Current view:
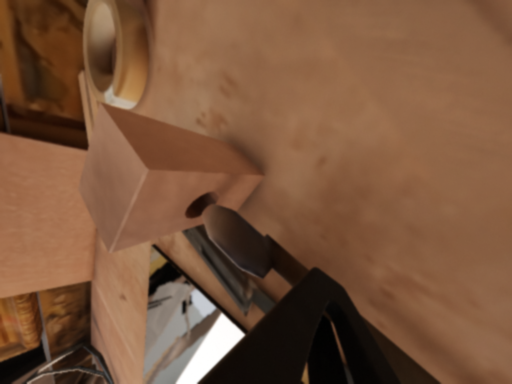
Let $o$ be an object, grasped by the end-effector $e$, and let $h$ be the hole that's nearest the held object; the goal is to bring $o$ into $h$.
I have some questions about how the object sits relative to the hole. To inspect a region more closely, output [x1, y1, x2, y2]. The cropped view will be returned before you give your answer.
[130, 150, 310, 330]
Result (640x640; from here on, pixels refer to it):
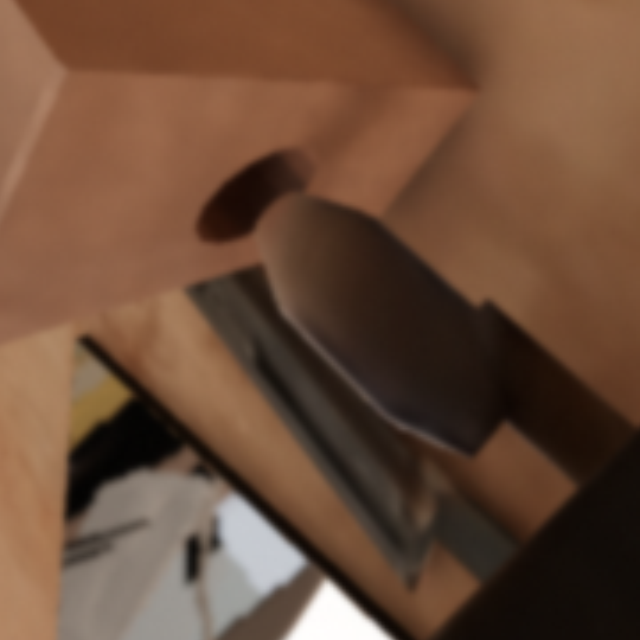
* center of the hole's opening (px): (260, 196)
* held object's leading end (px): (278, 215)
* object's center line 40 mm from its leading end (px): (493, 413)
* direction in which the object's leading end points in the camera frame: [-0.76, -0.59, 0.27]
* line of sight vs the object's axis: 66°
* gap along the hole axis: 3.3 mm
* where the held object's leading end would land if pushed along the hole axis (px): (265, 198)
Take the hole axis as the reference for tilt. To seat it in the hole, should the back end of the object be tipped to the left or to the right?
left
